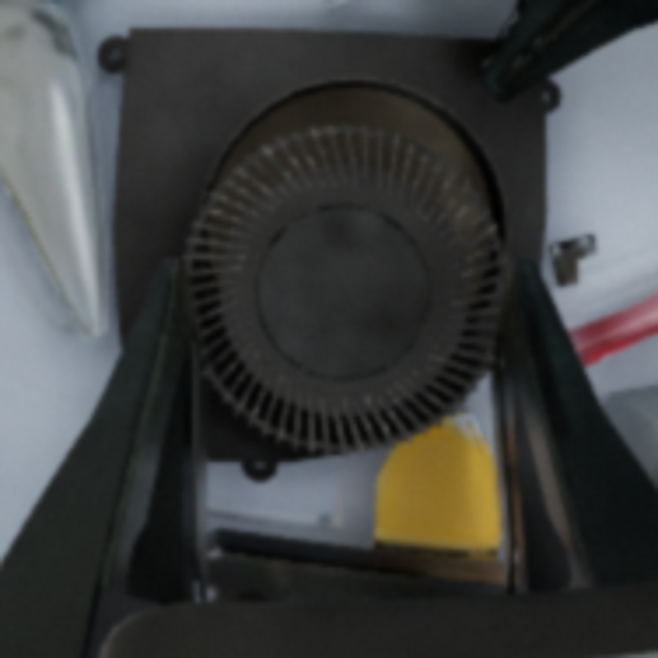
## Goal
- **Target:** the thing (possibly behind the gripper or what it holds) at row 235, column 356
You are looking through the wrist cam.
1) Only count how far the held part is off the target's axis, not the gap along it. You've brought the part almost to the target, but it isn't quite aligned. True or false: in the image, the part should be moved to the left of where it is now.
False
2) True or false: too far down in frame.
True
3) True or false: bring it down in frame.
False
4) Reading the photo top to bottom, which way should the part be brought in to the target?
Toward the top
